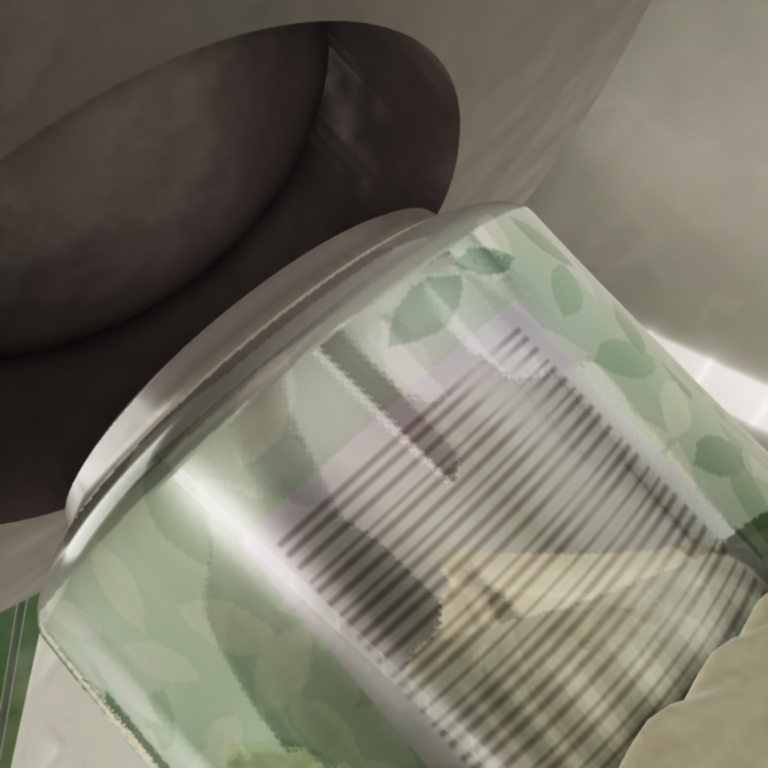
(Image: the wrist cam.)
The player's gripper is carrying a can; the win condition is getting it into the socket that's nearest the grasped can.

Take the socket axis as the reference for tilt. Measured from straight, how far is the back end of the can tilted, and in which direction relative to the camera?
5°, away from the camera
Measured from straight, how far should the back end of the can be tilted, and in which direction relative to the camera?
5°, toward the camera
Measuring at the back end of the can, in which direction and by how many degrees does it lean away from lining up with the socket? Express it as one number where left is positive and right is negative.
-3°
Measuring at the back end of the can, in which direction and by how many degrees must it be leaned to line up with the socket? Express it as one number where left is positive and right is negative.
+3°
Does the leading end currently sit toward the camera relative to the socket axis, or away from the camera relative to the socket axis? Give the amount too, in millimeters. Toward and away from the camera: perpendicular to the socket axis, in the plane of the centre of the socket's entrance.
6.7 mm away
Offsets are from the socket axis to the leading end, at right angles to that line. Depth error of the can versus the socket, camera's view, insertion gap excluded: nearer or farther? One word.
farther
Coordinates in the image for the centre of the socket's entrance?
[224, 324]
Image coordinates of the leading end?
[269, 371]
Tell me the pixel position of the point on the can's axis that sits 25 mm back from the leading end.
[414, 535]
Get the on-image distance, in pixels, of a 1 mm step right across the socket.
9.5
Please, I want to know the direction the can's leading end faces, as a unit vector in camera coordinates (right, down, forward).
[-0.67, -0.74, 0.09]
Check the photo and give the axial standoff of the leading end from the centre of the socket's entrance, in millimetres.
5.0
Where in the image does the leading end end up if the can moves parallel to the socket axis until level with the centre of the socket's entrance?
[244, 339]
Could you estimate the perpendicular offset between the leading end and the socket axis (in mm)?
6.7
